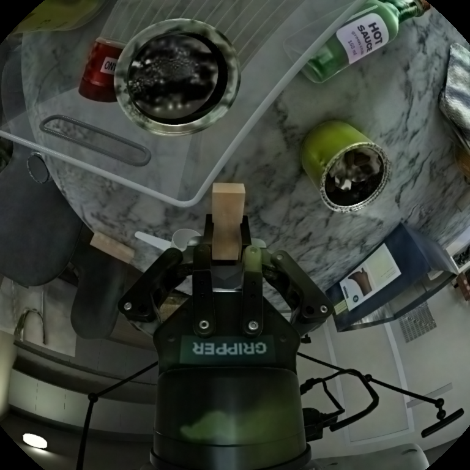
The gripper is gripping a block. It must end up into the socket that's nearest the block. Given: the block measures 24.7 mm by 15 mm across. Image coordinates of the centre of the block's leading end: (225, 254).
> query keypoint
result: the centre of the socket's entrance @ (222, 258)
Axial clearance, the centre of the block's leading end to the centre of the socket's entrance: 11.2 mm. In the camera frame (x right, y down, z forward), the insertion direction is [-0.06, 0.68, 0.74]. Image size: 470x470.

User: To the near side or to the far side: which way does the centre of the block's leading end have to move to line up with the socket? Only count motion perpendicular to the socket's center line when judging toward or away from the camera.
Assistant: far side
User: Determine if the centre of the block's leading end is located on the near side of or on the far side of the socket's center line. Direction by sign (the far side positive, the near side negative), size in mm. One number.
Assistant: -3
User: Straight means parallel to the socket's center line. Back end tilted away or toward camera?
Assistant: away
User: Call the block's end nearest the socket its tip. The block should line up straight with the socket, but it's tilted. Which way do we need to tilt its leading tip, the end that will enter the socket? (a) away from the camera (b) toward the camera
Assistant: a
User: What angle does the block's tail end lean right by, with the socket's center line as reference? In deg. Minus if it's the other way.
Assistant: 1
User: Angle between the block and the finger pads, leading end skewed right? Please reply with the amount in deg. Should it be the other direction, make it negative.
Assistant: 0
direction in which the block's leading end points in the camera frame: [-0.07, 0.73, 0.68]
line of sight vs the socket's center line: 36°
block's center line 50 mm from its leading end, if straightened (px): (226, 217)
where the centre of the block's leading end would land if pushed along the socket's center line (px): (224, 261)
